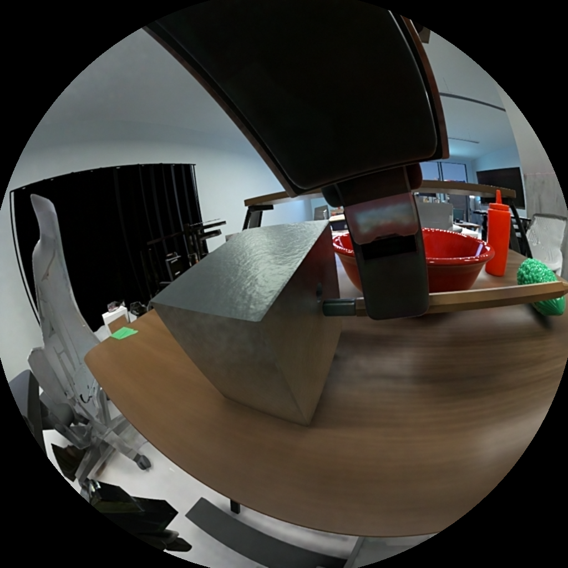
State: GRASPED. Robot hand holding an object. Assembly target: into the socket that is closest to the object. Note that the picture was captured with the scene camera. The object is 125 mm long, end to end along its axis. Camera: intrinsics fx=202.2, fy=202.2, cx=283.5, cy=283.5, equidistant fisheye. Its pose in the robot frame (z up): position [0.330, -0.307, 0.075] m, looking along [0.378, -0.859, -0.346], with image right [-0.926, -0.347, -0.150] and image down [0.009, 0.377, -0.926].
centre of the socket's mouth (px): (319, 292)
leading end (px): (324, 308)
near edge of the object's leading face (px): (321, 308)
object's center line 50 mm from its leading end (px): (453, 301)
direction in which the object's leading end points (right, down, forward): [-0.87, 0.07, 0.49]
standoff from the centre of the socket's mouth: 1.3 mm
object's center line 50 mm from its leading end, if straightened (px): (451, 313)
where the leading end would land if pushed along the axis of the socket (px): (321, 307)
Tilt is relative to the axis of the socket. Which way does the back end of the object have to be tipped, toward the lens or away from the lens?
Away from the lens
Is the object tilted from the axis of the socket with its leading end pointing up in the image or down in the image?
down
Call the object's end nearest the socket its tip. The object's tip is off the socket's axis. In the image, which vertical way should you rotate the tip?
Up
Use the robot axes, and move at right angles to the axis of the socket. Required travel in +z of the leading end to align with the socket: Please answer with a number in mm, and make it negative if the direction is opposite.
7.0
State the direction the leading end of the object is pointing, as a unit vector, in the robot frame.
[0.99, -0.10, -0.10]
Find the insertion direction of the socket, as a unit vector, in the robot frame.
[1.00, -0.10, 0.00]
